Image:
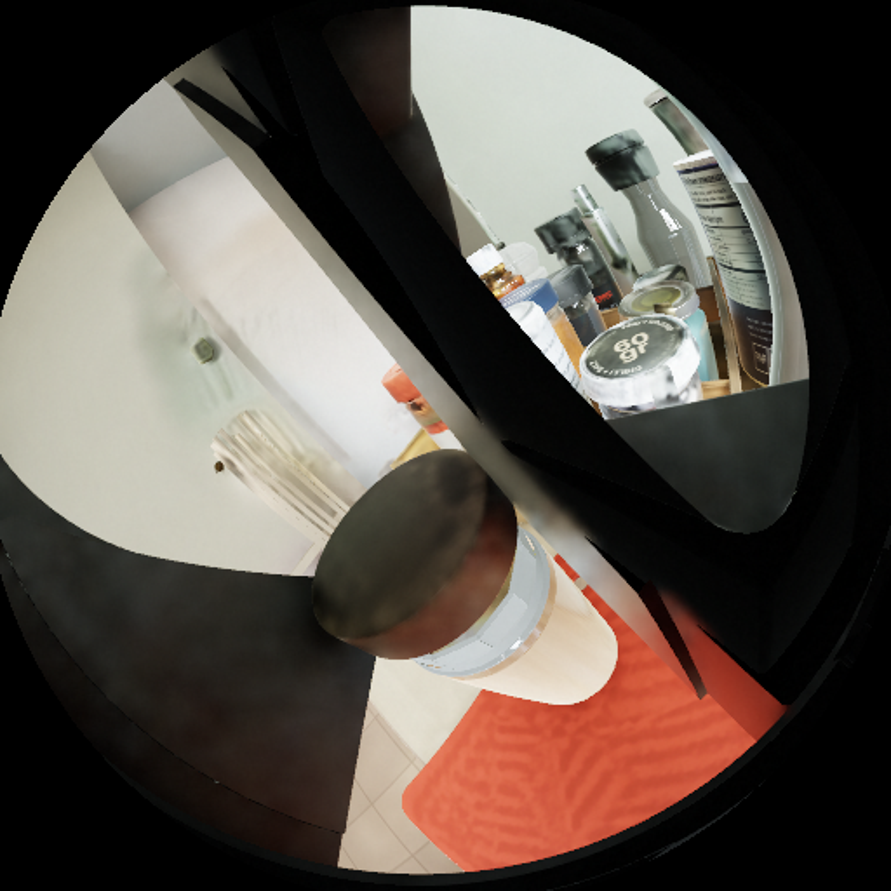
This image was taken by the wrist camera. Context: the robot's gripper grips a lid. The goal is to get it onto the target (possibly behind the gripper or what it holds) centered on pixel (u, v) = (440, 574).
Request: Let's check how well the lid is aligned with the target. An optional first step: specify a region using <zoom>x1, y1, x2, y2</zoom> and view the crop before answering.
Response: <zoom>250, 390, 560, 700</zoom>
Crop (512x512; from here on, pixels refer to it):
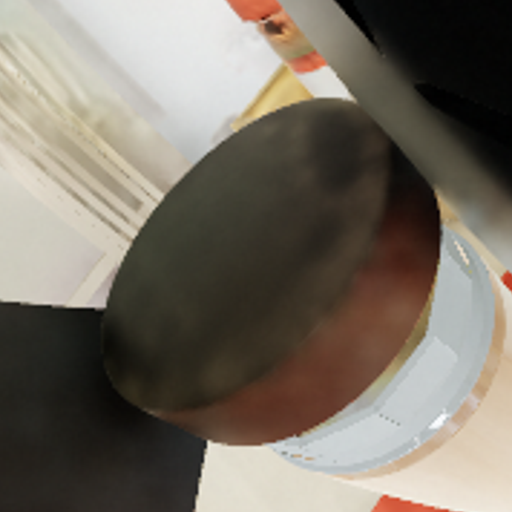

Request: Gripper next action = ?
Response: It's lined up and straight, so slide it straight on.
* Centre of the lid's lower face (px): (281,281)
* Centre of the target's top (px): (314,305)
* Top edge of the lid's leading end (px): (385,147)
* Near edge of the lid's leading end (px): (395,364)
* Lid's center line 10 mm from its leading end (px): (234,243)
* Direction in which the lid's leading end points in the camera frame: [0.59, 0.68, 0.43]
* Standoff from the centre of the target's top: 7 mm
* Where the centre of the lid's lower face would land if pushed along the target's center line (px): (312,304)
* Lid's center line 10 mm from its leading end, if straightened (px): (233,243)
